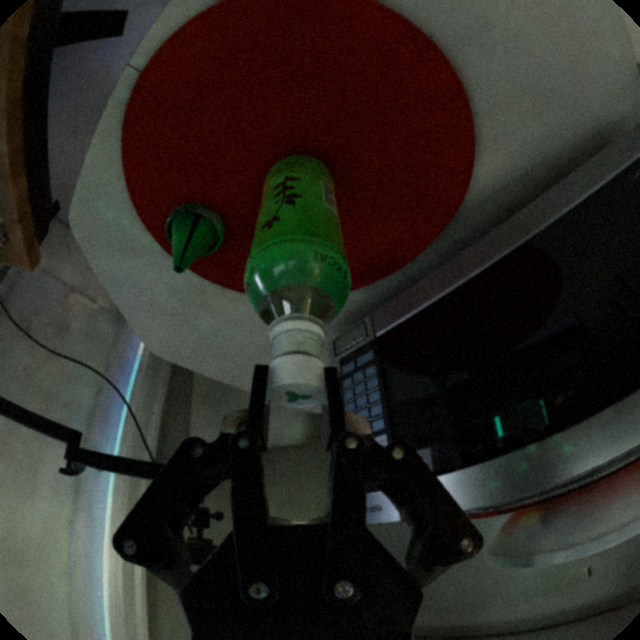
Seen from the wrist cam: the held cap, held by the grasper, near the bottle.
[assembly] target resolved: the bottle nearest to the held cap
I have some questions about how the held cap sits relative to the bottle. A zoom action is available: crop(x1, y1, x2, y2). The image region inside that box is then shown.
crop(240, 330, 340, 430)
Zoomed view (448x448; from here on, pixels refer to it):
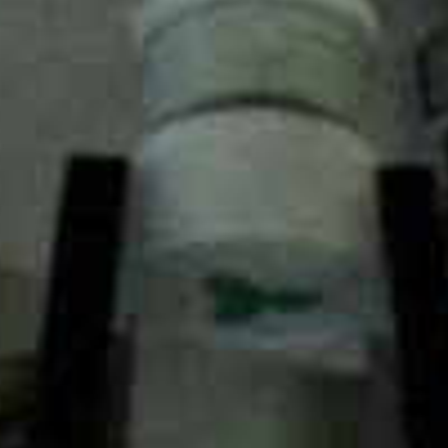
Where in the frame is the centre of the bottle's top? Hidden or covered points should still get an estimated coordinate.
(257, 146)
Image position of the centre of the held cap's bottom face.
(255, 174)
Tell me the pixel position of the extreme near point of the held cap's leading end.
(255, 103)
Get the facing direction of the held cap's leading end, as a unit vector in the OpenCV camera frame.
[-0.04, -0.77, 0.64]
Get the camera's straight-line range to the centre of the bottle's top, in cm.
15.6 cm
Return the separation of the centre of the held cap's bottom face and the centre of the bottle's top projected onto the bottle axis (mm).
2.0 mm
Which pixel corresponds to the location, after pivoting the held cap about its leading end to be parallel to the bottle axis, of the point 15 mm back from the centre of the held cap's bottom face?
(257, 291)
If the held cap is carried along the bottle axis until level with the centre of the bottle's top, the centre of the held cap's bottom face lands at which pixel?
(255, 160)
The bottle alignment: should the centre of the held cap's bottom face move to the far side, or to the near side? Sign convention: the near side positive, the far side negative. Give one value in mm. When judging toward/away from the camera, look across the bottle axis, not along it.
3.2
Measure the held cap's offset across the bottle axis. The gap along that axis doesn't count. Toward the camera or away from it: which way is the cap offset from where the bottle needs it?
Away
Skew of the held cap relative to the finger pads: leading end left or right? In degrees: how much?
0°
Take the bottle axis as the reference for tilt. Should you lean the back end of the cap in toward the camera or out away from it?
away
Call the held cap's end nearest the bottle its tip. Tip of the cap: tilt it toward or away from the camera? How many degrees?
Toward, 2°
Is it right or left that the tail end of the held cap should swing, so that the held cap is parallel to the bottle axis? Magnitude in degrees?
right, 1°
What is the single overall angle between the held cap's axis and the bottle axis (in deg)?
2°
